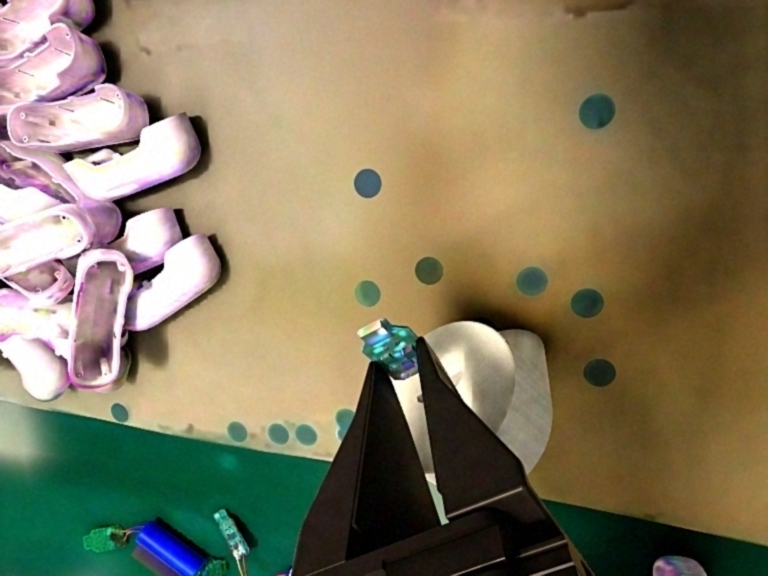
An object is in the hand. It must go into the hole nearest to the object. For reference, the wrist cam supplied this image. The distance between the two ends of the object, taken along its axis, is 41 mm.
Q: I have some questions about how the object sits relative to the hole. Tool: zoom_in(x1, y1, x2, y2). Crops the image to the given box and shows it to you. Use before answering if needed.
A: zoom_in(300, 240, 560, 500)
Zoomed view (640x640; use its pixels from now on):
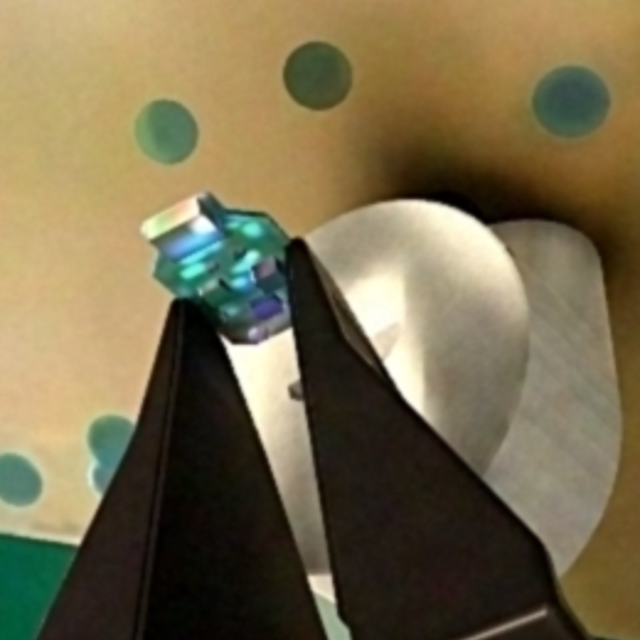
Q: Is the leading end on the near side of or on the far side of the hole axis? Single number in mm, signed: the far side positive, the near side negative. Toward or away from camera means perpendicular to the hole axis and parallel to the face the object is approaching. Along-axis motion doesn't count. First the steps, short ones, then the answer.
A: Leading end at (292, 326), hole at (345, 370)
Gap along the axis ≈ 19.9 mm
Pushed straight in, it lands at (359, 377)
Its miss has a component of 15.5 px to the near side
Scale that way ≈ 4.09 px/mm
Offset = 15.5 / 4.09 = 3.8 mm
So: -3.8
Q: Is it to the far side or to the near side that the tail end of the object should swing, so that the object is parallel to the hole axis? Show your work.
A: If it were straight, the object would be seen about 48° from end-on
It's seen about 36° from end-on
Its tail end leans 48 - 36 = 12° to the near side, so its leading end points to the far side
So: far side
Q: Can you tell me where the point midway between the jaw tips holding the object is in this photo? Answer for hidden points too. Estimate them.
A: (257, 292)
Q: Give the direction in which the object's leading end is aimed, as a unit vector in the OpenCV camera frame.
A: [0.49, 0.54, 0.69]
